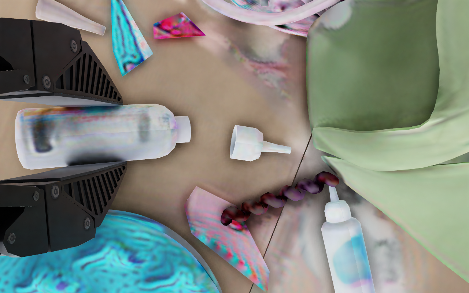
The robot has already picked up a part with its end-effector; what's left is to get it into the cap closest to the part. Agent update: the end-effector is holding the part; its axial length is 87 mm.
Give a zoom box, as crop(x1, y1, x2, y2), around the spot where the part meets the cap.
crop(90, 50, 280, 240)
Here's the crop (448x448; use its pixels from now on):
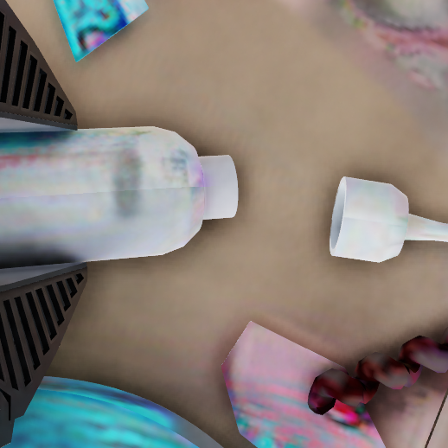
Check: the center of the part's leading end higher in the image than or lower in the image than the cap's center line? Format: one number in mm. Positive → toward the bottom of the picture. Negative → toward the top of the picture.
-3
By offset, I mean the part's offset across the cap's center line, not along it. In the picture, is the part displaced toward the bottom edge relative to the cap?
No
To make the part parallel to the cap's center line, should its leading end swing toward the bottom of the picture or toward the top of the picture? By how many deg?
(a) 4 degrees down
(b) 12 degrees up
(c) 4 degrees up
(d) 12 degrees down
d
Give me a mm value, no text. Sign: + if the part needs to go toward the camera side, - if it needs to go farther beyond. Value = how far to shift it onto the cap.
4
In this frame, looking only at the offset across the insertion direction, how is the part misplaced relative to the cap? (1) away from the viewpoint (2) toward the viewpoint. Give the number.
1
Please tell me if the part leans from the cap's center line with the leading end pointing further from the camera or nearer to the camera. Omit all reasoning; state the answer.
further
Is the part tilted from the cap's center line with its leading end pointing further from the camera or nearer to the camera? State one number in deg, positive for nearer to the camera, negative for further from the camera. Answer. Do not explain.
-13
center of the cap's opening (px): (337, 216)
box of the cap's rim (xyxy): [331, 182, 344, 249]
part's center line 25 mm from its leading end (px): (127, 192)
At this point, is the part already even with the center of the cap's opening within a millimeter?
no
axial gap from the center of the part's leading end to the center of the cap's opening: 27 mm
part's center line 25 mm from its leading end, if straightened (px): (127, 170)
